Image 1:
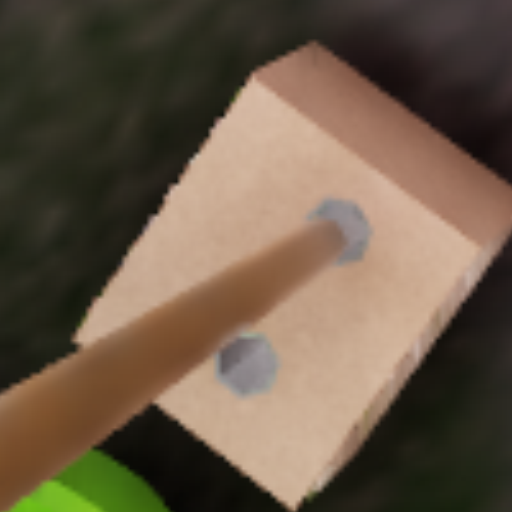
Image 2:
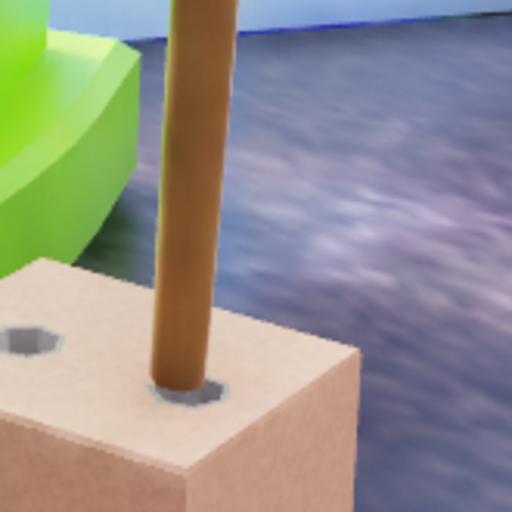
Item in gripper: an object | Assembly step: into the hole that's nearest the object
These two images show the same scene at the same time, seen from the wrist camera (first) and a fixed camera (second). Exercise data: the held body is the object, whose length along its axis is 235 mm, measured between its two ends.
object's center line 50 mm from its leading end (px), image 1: (186, 330)
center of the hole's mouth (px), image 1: (337, 232)
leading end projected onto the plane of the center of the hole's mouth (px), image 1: (323, 240)
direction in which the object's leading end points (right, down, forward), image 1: [0.26, 0.00, 0.97]
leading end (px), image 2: (178, 378)
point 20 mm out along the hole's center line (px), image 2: (195, 148)
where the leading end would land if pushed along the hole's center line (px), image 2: (178, 383)
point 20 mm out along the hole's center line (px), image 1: (281, 273)
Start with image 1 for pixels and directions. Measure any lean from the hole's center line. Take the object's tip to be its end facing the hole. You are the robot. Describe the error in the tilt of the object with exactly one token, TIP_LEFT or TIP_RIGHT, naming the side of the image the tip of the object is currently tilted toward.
TIP_LEFT
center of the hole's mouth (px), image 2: (189, 390)
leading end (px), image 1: (322, 241)
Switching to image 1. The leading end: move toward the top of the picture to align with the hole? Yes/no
yes
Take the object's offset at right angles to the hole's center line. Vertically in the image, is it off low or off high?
Low
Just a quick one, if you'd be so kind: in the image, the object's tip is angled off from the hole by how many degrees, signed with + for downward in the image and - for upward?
+3°
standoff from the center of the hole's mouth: 0.4 mm
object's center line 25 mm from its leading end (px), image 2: (200, 78)
